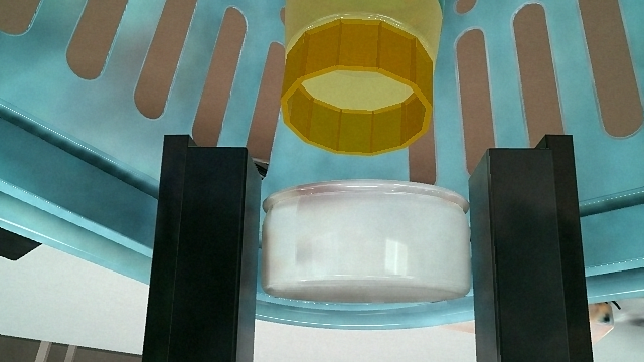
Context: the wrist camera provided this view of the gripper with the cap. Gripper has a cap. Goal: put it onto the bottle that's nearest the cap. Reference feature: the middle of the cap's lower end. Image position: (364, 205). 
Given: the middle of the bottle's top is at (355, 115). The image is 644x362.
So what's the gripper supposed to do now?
Swing the cap's tail end 4 degrees left and 15 degrees closer to the camera, pivoting on its leading end. Shift the cap 3.1 mm left and 4.5 mm farther from the camera. Then push it straight on.
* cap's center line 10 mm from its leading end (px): (364, 257)
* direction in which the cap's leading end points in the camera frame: [0.02, -0.96, 0.26]

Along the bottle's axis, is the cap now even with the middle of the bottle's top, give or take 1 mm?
no
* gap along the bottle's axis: 24.3 mm
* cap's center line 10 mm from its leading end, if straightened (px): (361, 253)
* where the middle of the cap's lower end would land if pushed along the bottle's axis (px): (370, 103)
